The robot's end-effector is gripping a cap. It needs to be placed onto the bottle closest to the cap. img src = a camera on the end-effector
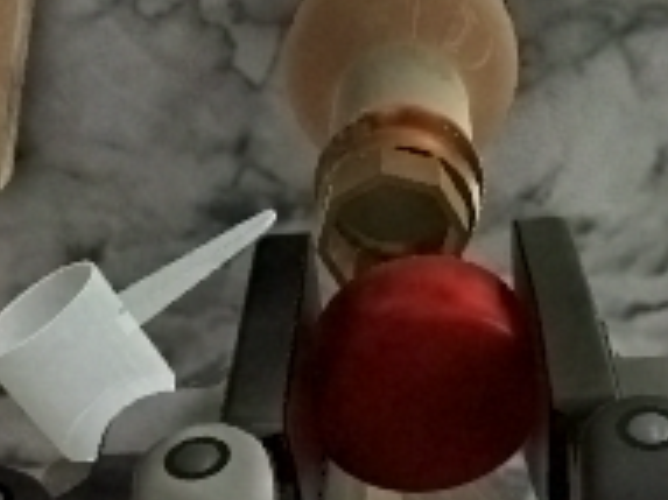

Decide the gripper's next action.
Move the cap 3.5 mm left. Then slide it straight on.
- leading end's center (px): (419, 347)
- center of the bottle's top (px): (391, 243)
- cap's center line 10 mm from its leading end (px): (418, 395)
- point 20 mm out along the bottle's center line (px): (389, 317)
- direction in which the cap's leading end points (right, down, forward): [0.08, -0.44, 0.90]
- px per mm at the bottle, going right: 7.3
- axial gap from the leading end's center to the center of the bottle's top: 26.7 mm
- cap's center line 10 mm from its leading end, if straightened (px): (419, 396)
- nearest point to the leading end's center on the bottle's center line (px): (388, 346)
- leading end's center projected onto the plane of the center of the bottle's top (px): (417, 244)
